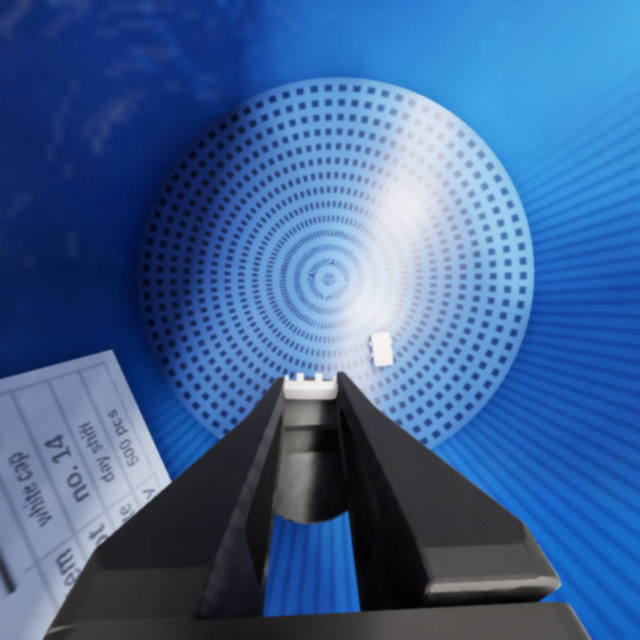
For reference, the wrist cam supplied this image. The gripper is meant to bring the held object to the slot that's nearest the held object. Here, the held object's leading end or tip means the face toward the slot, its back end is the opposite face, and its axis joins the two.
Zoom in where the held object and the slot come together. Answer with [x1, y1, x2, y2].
[200, 340, 380, 520]
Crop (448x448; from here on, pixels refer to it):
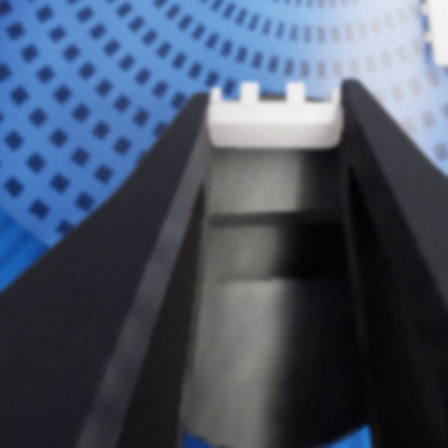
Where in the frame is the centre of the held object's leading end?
x=274, y=132
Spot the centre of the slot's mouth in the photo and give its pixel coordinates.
x=275, y=244
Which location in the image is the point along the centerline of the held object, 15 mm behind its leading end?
x=275, y=101
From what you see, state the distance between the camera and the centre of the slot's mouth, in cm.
11.8 cm
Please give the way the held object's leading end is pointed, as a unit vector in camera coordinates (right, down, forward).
[-0.03, 0.60, 0.80]
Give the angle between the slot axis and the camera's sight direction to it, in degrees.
12.4 degrees
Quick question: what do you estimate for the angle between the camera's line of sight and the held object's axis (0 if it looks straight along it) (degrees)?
20.3 degrees
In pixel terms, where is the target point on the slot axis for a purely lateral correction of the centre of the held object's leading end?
x=275, y=243
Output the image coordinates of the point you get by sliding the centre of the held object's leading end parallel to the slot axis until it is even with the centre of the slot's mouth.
x=274, y=134
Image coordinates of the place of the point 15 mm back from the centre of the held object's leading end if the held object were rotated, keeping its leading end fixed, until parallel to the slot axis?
x=276, y=99
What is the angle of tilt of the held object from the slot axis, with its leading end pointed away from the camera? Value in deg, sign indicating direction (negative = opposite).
+1.2
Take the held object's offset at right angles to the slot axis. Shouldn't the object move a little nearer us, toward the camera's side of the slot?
Yes
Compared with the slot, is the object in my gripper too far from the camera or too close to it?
It's too far from the camera.
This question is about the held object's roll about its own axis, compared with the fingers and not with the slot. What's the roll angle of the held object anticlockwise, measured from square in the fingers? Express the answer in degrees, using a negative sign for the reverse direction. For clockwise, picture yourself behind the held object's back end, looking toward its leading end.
-1.3
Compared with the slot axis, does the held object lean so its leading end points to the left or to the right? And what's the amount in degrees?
right, 0.8 degrees
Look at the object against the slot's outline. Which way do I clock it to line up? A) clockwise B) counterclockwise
B
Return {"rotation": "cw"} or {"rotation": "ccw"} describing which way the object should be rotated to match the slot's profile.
{"rotation": "ccw"}
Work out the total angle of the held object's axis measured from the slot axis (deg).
1.5 degrees
